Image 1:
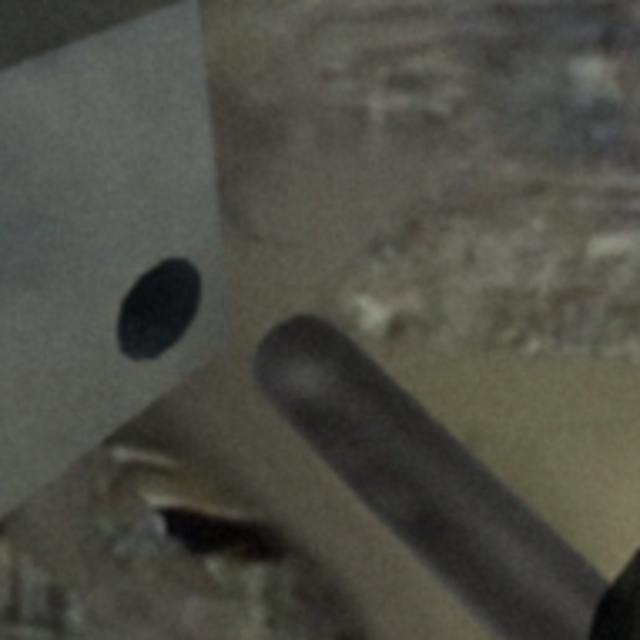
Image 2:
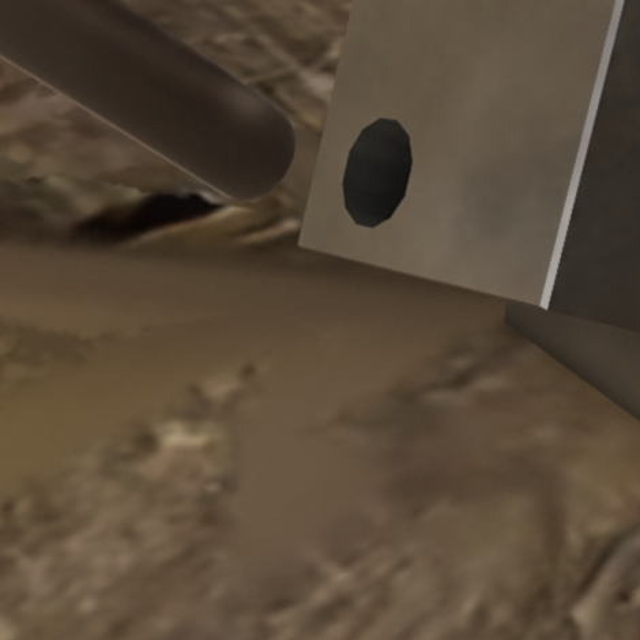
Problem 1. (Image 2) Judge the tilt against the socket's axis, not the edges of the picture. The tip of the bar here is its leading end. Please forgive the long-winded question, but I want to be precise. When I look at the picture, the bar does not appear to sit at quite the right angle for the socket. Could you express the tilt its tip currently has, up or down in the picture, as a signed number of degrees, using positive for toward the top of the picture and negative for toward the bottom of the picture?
-14°
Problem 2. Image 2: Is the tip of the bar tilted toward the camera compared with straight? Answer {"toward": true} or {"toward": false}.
{"toward": true}
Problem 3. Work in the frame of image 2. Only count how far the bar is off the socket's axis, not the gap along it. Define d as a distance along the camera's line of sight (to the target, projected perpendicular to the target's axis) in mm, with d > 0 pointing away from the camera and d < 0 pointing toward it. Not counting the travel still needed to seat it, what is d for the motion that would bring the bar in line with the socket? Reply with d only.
1.6
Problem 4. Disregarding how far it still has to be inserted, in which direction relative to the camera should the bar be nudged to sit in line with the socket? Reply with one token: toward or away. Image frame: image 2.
away
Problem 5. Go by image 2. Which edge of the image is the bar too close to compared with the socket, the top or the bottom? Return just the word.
bottom
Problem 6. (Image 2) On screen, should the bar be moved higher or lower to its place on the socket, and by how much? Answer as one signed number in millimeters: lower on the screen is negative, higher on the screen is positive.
+2.8 mm
